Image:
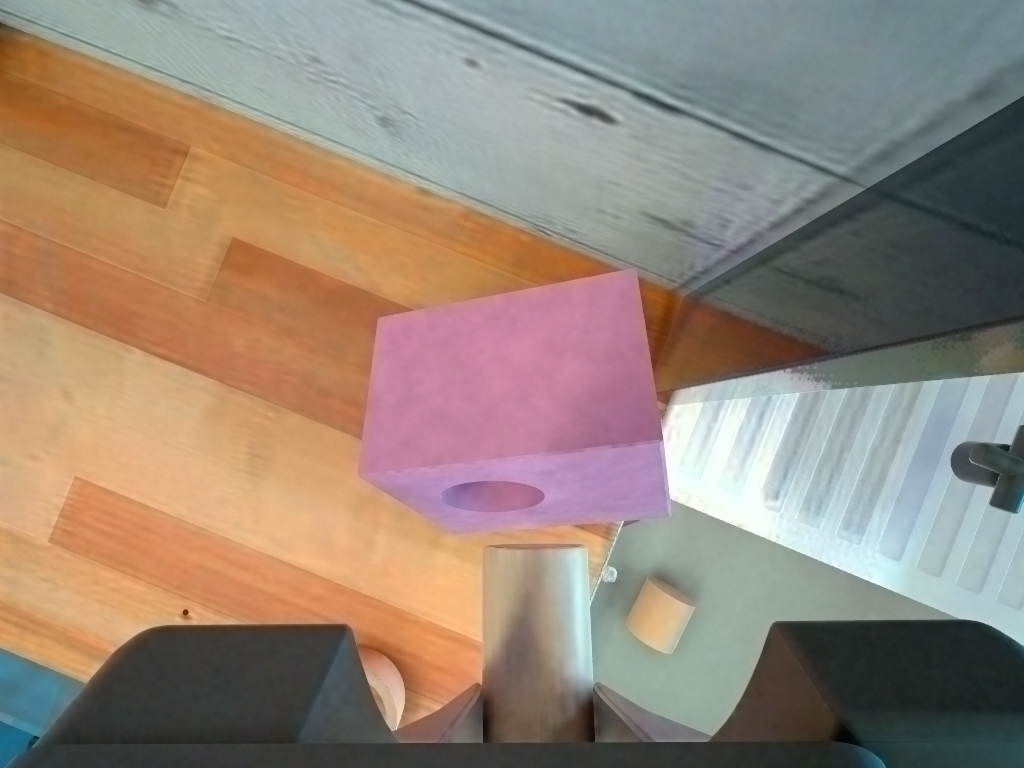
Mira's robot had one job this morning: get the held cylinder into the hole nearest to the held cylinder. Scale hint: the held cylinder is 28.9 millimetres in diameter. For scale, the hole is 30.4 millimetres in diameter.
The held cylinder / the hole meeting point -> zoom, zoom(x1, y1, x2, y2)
zoom(360, 298, 830, 768)
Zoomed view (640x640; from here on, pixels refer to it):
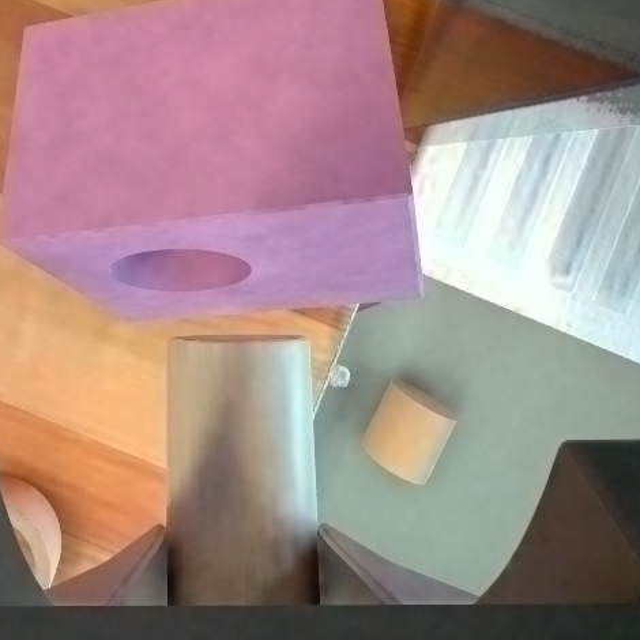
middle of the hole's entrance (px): x=180, y=272
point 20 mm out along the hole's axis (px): x=179, y=369
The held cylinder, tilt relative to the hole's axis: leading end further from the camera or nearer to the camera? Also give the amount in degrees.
nearer, 14 degrees
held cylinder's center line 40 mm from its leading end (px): x=242, y=556
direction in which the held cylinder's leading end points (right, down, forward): [-0.01, -0.97, 0.25]
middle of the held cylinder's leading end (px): x=237, y=336
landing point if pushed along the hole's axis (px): x=235, y=269
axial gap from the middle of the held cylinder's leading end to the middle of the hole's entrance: 13.9 mm
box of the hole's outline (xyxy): [109, 248, 251, 291]
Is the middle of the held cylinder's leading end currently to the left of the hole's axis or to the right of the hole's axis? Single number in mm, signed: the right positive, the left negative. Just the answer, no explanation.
11.8
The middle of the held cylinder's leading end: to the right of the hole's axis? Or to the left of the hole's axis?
right
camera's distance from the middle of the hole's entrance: 16.0 cm
